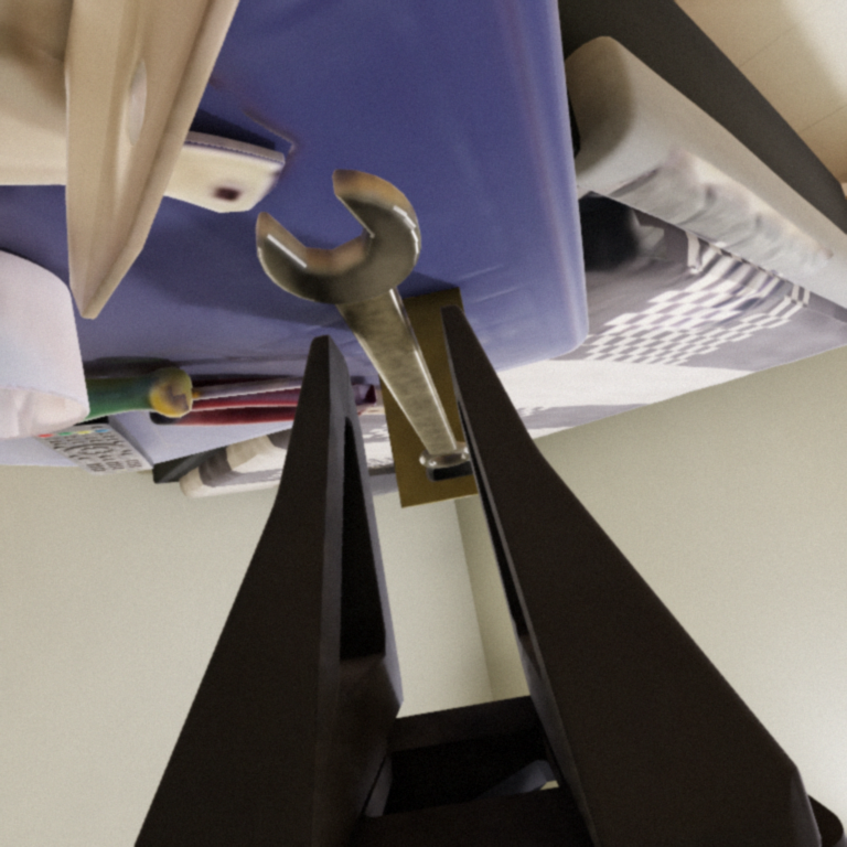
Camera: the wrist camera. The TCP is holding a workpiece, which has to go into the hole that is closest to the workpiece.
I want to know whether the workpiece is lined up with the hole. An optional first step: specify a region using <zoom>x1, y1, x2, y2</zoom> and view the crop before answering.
<zoom>400, 380, 520, 500</zoom>
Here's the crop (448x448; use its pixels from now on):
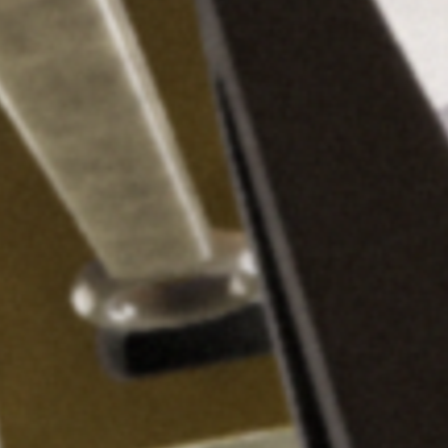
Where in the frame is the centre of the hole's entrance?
(203, 328)
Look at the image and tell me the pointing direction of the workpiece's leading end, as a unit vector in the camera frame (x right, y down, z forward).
[0.18, 0.34, 0.92]
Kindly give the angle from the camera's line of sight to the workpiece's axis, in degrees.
17°
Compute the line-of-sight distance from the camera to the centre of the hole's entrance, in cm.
20.7 cm
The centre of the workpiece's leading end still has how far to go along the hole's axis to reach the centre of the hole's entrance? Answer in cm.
Can't tell exactly when looking along the axis: roughly 2.60 to 4.80 cm. A look from the side would settle it.
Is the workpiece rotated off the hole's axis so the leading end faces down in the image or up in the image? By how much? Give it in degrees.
Down, 11°
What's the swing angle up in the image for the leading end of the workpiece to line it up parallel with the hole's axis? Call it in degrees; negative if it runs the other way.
11
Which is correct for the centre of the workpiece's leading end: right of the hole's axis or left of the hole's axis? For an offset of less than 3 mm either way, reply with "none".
none
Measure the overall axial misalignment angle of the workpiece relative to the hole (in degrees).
12°
